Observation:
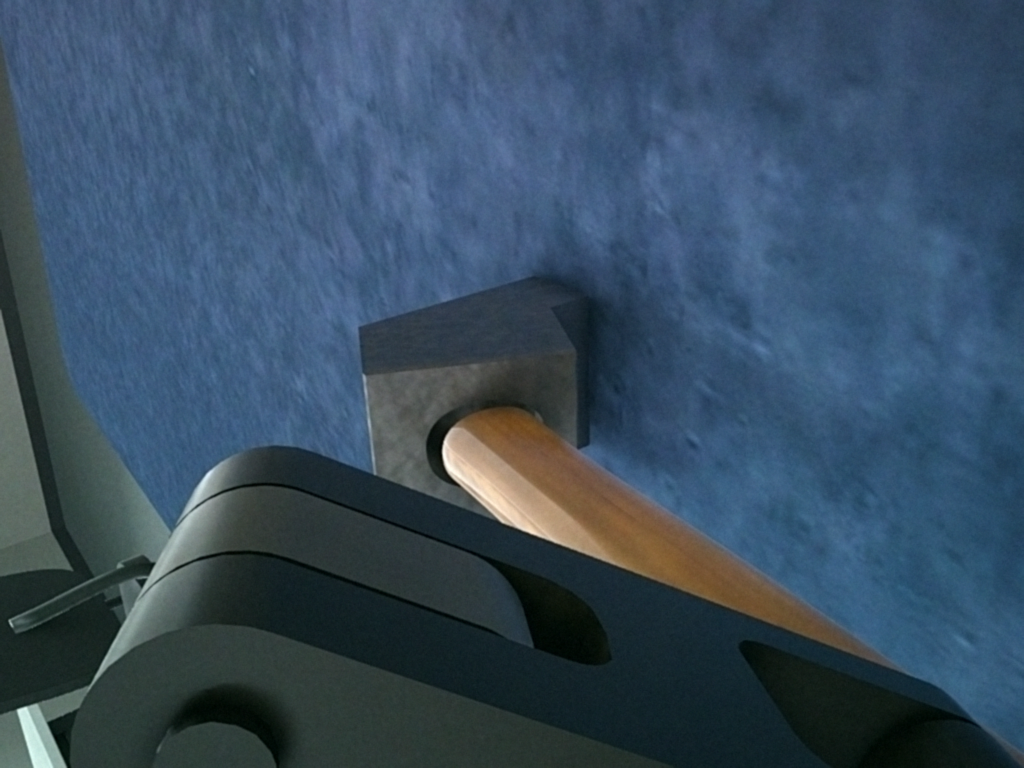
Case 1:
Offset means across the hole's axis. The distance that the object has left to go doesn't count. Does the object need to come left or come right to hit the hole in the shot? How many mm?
Left, 0.9 mm

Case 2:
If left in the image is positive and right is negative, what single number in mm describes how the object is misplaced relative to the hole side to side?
-0.9 mm

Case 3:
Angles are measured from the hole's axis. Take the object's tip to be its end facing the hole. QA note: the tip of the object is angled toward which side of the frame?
Left

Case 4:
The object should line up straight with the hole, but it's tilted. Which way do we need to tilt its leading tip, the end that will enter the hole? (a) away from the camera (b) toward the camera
b

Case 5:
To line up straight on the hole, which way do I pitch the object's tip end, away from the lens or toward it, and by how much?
Toward the lens, 7°

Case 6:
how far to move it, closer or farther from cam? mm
farther, 2.5 mm

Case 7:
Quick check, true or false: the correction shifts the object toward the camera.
False

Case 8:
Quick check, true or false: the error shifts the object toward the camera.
True
